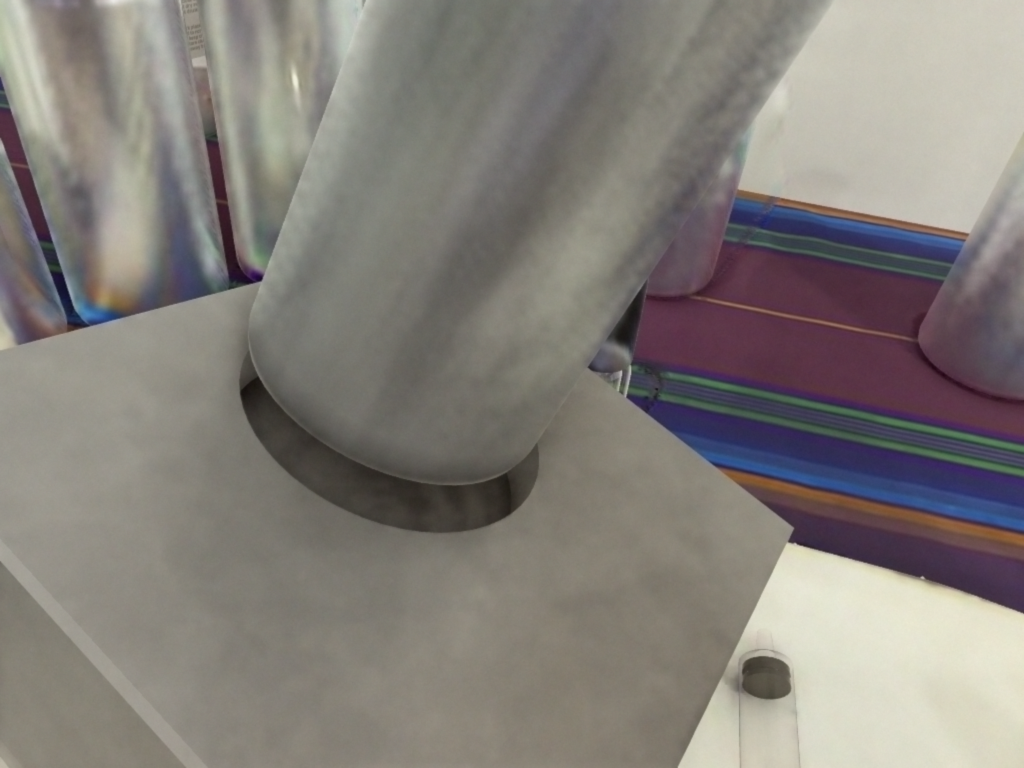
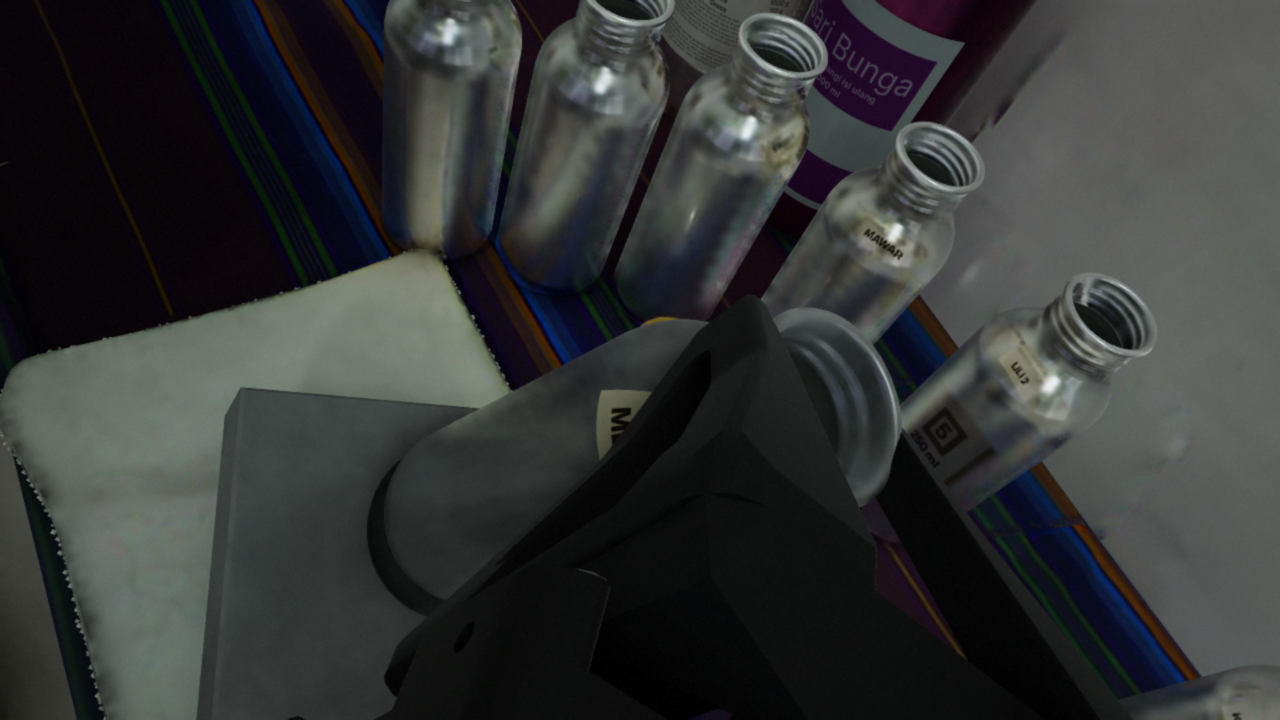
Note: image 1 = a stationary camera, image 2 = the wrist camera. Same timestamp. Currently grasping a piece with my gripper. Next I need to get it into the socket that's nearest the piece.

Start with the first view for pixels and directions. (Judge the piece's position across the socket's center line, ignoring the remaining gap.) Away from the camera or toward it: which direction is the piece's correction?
Toward the camera.

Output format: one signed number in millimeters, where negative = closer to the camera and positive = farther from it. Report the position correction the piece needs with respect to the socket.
-3.7

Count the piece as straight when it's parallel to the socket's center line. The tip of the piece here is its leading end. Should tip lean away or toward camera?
away

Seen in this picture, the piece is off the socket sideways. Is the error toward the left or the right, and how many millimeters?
Toward the left, 2.6 mm

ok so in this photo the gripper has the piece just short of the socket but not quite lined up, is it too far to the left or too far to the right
too far to the left

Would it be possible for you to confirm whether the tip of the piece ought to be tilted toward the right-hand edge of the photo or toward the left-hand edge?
It ought to be tilted toward the right-hand edge.

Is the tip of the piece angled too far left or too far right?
Too far left

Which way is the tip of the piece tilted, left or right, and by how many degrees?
Left, 1.9 degrees
